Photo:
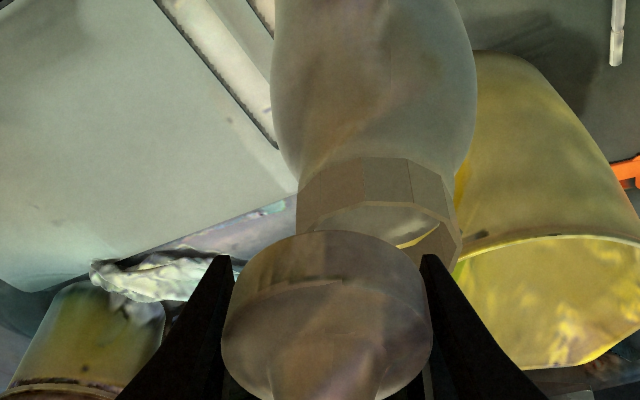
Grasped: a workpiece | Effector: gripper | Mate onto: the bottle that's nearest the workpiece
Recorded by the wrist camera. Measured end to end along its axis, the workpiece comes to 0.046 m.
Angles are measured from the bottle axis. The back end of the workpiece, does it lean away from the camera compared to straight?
No

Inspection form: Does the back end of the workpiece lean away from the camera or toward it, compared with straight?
The back end leans 13° toward the camera.

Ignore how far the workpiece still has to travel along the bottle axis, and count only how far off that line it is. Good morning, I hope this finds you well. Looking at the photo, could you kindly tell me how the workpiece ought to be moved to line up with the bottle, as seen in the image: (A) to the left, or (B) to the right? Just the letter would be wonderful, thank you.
B

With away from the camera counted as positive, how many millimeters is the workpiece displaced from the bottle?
5.4 mm
